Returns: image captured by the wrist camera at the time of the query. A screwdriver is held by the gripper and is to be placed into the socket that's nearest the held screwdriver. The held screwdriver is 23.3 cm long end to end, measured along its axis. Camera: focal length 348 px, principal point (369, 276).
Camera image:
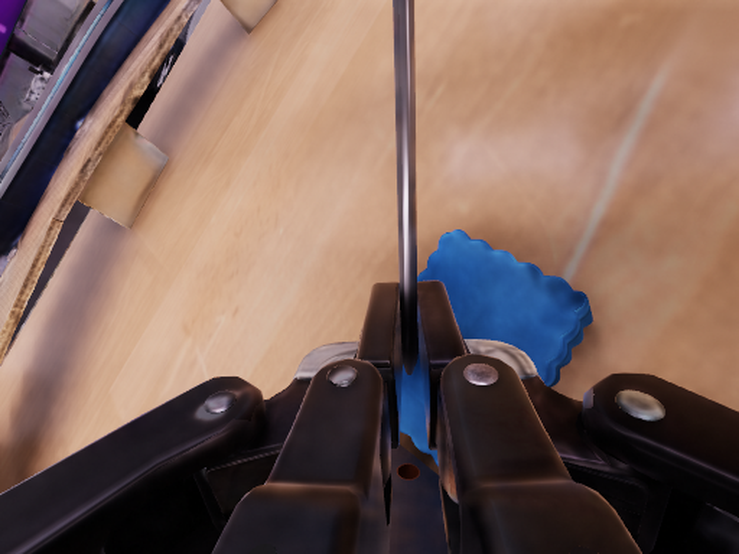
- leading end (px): (409, 373)
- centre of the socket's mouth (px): (408, 471)
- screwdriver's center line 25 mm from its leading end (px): (406, 285)
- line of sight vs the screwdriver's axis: 59 deg
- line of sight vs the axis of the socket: 51 deg
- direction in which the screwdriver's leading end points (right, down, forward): [0.06, 0.96, 0.26]
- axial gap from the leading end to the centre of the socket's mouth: 32 mm
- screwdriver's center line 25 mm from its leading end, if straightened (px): (411, 283)
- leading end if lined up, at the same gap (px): (410, 370)
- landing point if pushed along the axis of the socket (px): (407, 476)
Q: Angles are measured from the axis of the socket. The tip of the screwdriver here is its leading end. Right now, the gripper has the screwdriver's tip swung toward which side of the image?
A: Right
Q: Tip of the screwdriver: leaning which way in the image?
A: Right
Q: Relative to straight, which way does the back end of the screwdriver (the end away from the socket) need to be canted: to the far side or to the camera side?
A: Far side
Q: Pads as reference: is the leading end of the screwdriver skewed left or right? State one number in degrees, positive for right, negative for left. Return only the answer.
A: 0
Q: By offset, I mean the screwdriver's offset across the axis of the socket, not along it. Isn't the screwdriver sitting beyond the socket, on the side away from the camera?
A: No
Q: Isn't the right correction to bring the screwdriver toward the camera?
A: No
